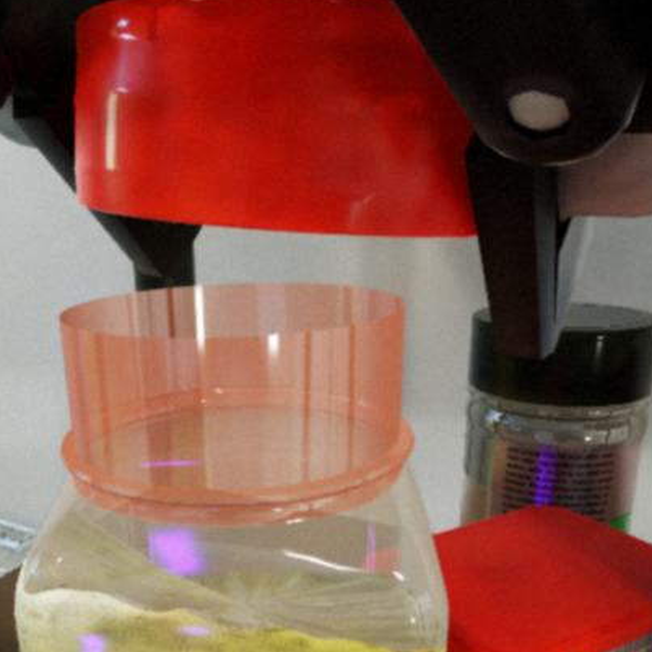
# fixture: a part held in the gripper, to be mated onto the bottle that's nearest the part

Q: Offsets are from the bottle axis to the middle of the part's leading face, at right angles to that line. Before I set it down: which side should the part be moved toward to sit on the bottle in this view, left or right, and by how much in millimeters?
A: Left, 8.9 millimeters

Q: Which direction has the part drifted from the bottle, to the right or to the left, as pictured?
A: It has drifted to the right.

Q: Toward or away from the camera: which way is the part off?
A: Toward the camera

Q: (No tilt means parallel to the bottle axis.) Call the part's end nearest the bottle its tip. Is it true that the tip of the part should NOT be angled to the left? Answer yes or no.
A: yes

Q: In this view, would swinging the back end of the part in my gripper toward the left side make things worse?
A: No

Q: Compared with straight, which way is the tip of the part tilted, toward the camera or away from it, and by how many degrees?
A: Away from the camera, 2°
